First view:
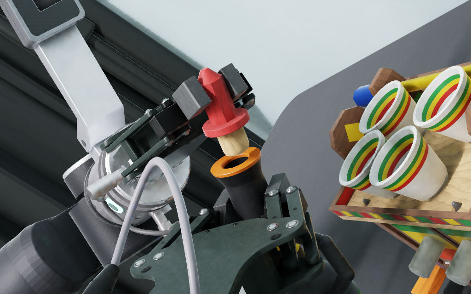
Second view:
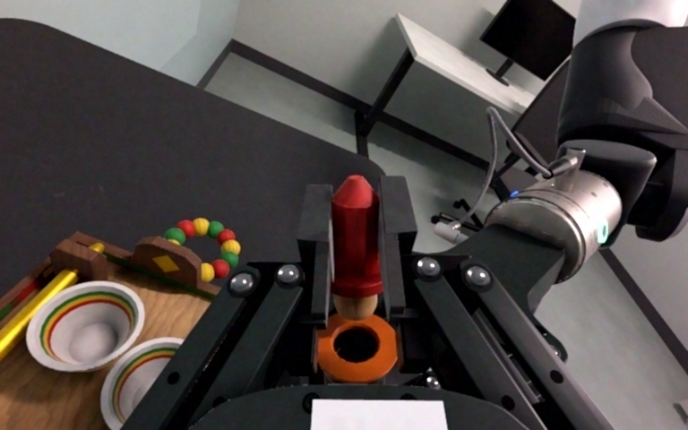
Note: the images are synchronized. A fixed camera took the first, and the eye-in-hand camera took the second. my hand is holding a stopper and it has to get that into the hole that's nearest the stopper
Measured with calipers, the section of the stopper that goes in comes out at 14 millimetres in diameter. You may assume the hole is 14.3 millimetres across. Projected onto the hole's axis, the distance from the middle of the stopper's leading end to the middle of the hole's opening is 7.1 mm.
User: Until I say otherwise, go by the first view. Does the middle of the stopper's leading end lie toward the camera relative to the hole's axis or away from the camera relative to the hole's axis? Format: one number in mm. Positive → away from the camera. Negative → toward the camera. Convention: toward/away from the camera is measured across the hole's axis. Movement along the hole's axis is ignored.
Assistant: -7.0

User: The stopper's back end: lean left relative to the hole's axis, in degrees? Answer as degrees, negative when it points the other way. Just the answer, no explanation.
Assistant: -1

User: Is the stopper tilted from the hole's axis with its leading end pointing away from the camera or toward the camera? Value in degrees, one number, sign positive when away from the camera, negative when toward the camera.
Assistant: +1
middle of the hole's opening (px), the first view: [235, 160]
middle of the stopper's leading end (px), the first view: [237, 150]
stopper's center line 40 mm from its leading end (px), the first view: [208, 79]
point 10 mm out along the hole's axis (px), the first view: [227, 143]
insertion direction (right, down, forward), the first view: [0.38, 0.86, 0.34]
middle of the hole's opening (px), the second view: [355, 341]
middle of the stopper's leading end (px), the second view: [355, 307]
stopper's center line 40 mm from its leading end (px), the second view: [355, 196]
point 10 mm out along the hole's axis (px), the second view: [355, 318]
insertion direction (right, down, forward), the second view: [0.00, 0.89, 0.45]
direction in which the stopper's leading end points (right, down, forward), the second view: [0.01, 0.90, 0.44]
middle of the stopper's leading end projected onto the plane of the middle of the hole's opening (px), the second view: [354, 323]
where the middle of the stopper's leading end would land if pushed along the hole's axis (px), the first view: [243, 162]

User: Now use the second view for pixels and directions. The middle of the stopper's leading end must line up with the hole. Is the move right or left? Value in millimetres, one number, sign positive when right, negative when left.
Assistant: +0.2
